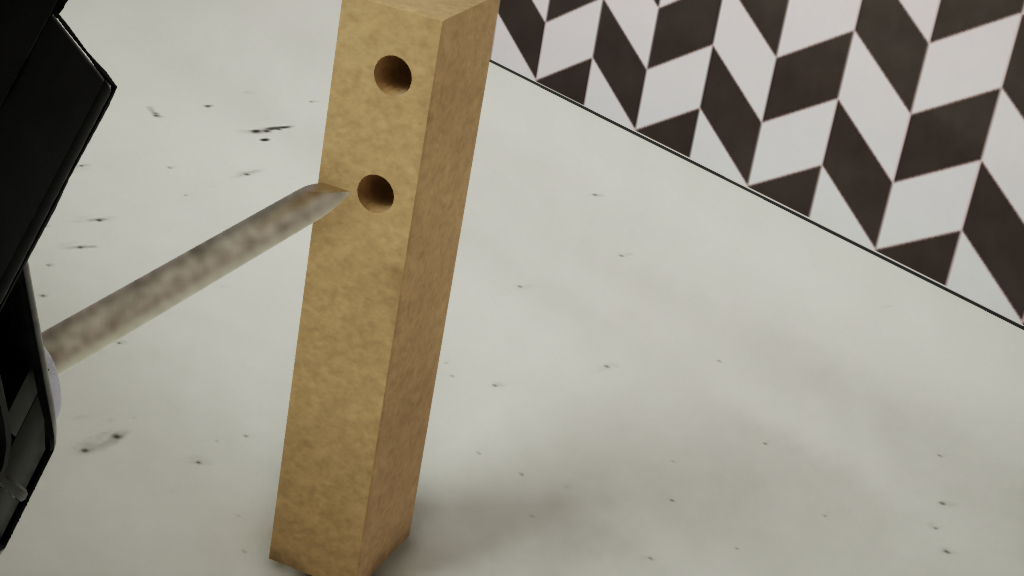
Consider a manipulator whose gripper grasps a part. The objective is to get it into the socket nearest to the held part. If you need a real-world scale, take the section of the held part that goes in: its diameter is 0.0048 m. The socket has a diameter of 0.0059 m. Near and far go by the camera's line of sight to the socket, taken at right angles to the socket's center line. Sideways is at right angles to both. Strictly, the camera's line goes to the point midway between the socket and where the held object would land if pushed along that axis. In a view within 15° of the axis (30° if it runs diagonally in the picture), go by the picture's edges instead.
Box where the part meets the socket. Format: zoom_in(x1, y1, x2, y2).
zoom_in(180, 60, 400, 280)
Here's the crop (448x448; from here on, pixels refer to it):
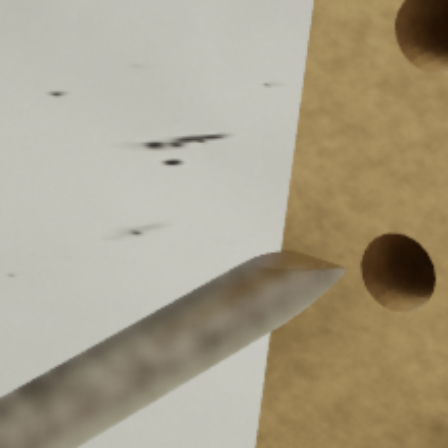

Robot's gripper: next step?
Move the part 4 mm toward the bottom of the picture and 3 mm away from the viewer. Then slide it straight in.

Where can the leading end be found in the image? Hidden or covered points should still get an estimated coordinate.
(316, 262)

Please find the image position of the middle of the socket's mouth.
(398, 273)

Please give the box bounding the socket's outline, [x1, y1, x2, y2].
[361, 233, 435, 312]

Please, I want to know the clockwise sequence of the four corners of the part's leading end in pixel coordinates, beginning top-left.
(290, 244), (346, 262), (343, 280), (287, 262)

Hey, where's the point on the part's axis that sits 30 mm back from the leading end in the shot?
(82, 397)

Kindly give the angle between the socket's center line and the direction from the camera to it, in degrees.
32°

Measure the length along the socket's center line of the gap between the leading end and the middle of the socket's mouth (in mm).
13 mm

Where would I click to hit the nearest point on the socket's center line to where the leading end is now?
(312, 326)

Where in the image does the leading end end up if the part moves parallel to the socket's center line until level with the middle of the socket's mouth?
(403, 211)

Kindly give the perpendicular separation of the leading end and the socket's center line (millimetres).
5 mm
